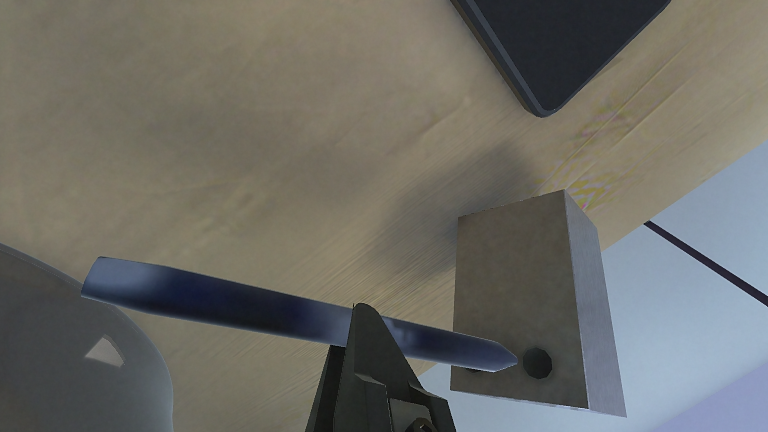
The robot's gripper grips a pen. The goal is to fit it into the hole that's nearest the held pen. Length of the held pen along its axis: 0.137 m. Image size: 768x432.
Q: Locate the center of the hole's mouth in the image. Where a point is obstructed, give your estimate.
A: (537, 363)
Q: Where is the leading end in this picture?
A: (514, 360)
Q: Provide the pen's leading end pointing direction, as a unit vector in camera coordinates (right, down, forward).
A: [0.83, 0.32, 0.45]
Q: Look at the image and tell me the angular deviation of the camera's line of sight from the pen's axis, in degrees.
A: 38
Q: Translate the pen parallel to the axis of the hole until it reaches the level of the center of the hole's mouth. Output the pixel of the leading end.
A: (532, 366)
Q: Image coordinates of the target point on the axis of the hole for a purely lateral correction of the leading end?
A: (518, 356)
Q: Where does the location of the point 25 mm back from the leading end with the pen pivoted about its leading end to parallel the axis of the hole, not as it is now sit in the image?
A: (481, 349)
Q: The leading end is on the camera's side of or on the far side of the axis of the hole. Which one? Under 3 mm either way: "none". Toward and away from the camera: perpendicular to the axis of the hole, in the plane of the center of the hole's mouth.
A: none
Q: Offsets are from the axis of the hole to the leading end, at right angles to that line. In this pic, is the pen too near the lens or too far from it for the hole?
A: Too far
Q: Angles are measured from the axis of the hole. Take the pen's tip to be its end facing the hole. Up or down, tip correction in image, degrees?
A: Down 5°
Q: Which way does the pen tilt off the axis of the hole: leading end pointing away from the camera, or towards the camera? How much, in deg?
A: 11° towards
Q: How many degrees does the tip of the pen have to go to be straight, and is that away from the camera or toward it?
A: 11°, away from the camera
